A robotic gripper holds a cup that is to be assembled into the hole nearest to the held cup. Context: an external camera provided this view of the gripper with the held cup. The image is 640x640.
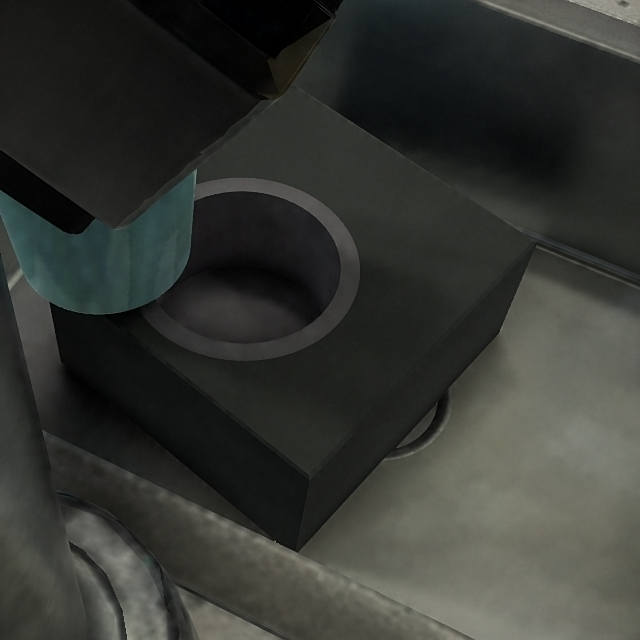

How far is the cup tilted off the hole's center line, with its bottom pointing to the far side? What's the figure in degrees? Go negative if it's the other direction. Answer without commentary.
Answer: 0

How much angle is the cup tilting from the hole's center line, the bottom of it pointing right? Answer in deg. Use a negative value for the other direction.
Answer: +1

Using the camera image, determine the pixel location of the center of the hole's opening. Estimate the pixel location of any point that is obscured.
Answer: [244, 263]

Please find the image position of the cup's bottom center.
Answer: [106, 248]

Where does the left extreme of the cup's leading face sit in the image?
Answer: [19, 251]

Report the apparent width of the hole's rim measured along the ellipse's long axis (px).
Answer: 195 px

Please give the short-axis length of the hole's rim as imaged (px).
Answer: 151 px

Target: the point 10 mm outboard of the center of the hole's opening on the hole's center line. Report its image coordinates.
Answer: [246, 236]

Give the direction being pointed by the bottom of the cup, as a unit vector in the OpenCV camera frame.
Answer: [-0.08, 0.58, 0.81]

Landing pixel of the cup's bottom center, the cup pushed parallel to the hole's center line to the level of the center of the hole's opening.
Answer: [107, 264]
